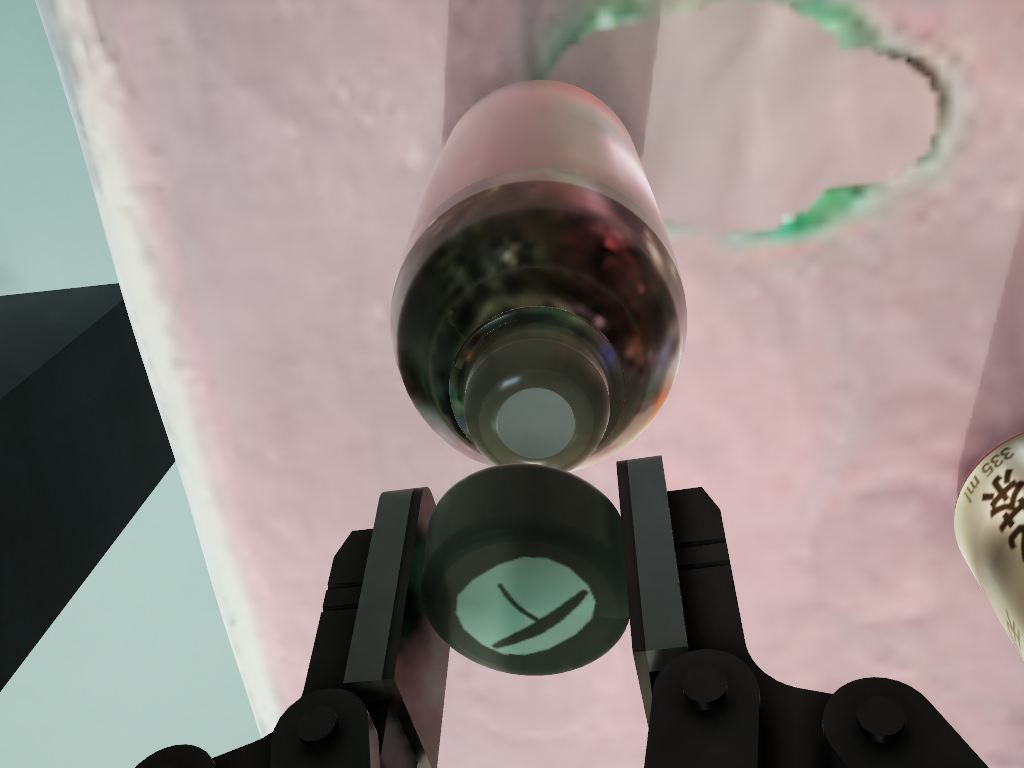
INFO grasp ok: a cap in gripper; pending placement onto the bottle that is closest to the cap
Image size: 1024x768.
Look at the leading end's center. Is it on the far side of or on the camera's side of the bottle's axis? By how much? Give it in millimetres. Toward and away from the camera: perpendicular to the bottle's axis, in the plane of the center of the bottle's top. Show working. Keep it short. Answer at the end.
Leading end at [528, 536], bottle at [535, 423]
Gap along the axis ≈ 32.8 mm
Pushed straight on, it lands at [535, 441]
Its miss has a component of 18.5 px away from the camera
Scale that way ≈ 5.21 px/mm
Offset = 18.5 / 5.21 = 3.6 mm
Answer: Far side, 3.6 mm
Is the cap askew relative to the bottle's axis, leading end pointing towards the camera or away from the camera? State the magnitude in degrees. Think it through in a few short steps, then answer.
If it were straight, the cap would be seen about 30° from end-on
It's seen about 40° from end-on
Its tail end leans 40 - 30 = 10° away from the camera, so its leading end points towards the camera
Answer: Towards, 10 degrees
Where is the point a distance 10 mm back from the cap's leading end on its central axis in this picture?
[525, 582]
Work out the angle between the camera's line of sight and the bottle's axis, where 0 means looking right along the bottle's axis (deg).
24 degrees
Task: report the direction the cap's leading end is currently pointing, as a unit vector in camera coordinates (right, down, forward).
[0.05, -0.53, 0.85]
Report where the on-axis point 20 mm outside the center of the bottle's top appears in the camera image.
[531, 475]
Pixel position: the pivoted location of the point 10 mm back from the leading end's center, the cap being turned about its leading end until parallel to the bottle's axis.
[525, 572]
